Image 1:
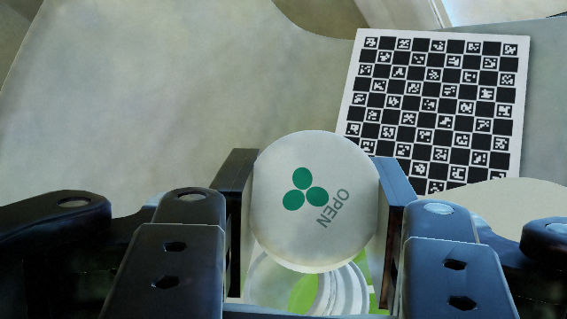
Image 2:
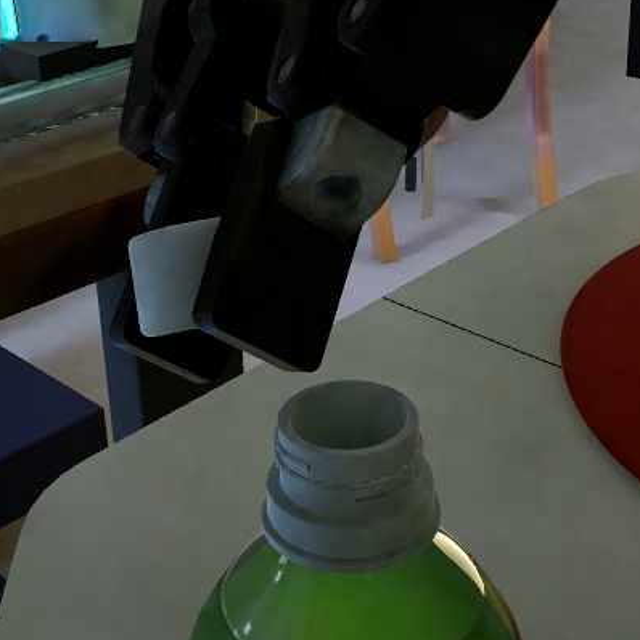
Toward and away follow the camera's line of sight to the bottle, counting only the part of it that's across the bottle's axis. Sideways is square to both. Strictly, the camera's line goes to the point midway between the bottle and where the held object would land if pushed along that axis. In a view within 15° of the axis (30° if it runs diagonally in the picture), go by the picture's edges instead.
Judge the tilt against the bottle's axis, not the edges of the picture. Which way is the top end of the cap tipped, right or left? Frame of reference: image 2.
It's tipped left.
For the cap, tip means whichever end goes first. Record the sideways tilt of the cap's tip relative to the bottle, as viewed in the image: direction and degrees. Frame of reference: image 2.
Right, 7°
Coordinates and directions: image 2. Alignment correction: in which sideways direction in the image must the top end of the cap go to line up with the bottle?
Right
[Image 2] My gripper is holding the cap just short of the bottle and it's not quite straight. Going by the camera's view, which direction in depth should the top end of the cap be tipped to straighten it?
Toward the camera
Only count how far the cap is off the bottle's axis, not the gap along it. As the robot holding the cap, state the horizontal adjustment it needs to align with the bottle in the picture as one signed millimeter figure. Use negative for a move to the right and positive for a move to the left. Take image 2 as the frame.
-20 mm
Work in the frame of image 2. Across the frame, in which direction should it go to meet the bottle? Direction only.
right
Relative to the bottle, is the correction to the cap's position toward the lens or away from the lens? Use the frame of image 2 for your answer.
Toward the lens
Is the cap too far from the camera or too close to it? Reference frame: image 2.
Too far from the camera, by 5 mm.
